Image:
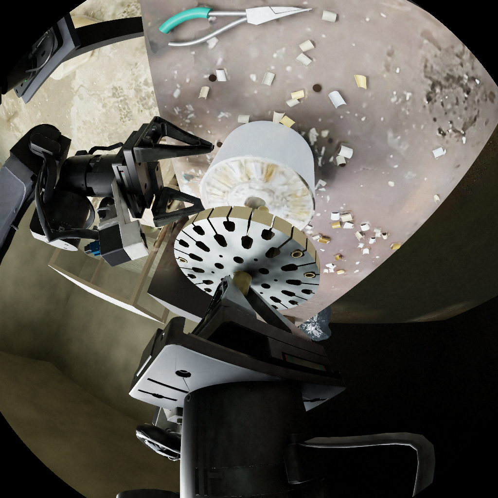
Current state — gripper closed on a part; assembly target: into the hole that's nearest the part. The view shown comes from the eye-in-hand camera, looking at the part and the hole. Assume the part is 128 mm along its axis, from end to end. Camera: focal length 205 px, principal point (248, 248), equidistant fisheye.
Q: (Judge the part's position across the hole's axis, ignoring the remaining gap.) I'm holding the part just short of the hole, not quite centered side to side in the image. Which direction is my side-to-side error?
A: Rightward.

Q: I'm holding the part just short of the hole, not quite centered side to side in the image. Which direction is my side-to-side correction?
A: Leftward.

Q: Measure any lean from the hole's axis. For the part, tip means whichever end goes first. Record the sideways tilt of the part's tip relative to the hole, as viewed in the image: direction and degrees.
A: Right, 3.3°

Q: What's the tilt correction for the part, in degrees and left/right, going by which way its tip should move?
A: 3.3° left

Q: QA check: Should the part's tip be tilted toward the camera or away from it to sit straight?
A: The tip should be tilted 9.8° toward the camera.

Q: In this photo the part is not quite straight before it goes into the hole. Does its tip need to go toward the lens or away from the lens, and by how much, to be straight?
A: Toward the lens, 9.8°

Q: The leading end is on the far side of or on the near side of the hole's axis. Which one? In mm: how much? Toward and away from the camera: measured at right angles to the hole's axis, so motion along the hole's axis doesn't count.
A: 1.9 mm to the far side

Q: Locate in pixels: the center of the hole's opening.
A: (255, 205)

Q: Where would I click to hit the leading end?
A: (263, 210)

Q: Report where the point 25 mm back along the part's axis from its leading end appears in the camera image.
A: (258, 224)

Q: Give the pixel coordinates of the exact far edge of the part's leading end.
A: (262, 214)

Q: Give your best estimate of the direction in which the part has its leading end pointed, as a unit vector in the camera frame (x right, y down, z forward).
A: [0.24, -0.73, 0.64]

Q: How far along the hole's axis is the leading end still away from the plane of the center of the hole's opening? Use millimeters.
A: 3.6 mm

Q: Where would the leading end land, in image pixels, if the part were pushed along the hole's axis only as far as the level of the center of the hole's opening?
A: (263, 208)
